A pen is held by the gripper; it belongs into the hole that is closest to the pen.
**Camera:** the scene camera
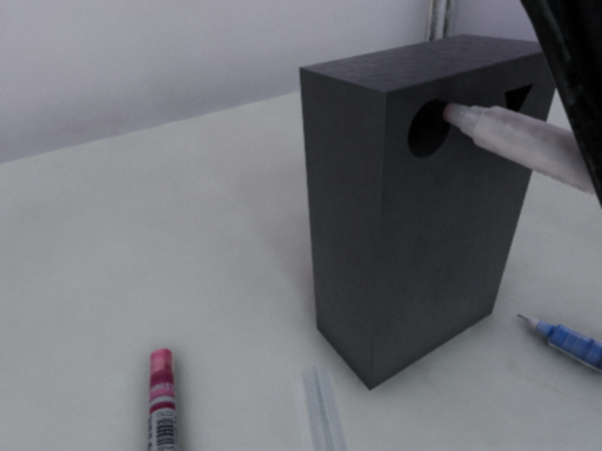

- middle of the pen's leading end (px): (446, 110)
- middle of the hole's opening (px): (430, 129)
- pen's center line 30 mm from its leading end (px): (559, 153)
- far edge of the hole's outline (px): (447, 134)
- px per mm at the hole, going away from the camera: 2.5
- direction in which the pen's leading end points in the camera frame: [-0.49, -0.50, 0.71]
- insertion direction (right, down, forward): [-0.51, -0.45, 0.73]
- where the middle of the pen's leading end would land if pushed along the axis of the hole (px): (443, 109)
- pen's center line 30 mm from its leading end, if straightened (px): (564, 145)

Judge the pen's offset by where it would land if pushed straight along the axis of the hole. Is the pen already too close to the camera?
No

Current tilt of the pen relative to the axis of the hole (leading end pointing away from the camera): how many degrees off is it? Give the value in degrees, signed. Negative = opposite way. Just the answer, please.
0
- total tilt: 4°
